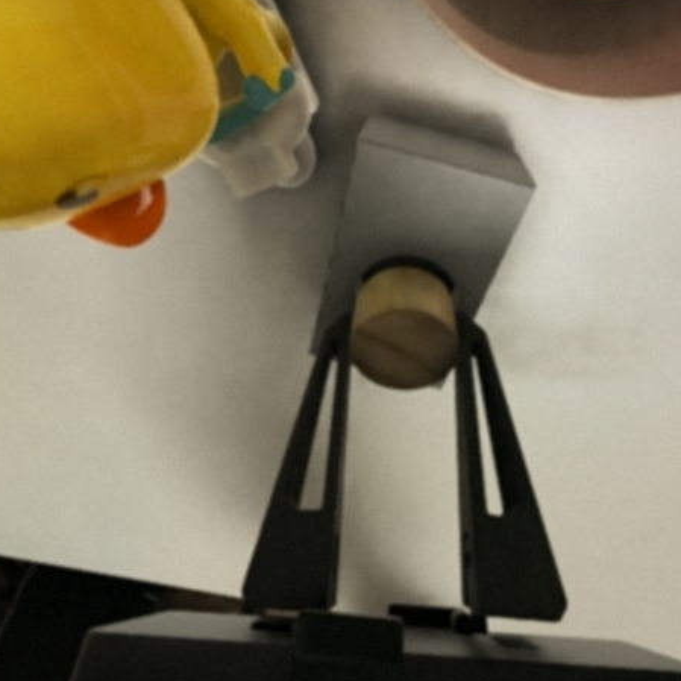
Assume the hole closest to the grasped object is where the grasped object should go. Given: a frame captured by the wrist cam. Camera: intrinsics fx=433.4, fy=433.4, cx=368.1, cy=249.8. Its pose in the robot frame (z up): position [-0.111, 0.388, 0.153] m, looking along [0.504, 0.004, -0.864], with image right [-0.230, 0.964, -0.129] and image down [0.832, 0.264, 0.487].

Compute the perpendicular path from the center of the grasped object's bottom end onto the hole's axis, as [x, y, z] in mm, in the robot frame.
[0.0, 0.5, 0.0]

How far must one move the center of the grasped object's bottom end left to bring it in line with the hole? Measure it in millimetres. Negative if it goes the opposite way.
-0.5

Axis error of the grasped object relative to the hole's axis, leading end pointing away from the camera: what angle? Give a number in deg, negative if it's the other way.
0

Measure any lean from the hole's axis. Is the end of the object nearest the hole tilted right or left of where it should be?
left

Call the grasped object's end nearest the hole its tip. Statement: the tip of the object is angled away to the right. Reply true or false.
false

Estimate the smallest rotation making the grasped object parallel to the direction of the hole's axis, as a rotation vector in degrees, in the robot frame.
[3, 0, 0]

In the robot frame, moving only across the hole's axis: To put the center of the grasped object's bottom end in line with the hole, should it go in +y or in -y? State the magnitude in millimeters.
+y, 0.5 mm

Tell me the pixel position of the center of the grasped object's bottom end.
[403, 307]

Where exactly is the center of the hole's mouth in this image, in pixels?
[405, 298]

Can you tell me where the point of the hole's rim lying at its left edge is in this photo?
[356, 293]

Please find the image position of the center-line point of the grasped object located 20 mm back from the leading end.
[403, 349]

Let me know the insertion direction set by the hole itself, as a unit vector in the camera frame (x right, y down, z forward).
[0.13, -0.49, 0.86]

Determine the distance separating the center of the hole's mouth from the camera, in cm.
14.9 cm

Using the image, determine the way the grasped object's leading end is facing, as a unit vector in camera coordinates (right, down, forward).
[0.07, -0.50, 0.87]

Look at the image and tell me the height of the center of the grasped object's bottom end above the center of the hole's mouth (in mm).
4.9 mm

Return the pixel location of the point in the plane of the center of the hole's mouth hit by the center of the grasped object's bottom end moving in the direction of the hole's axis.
[404, 298]
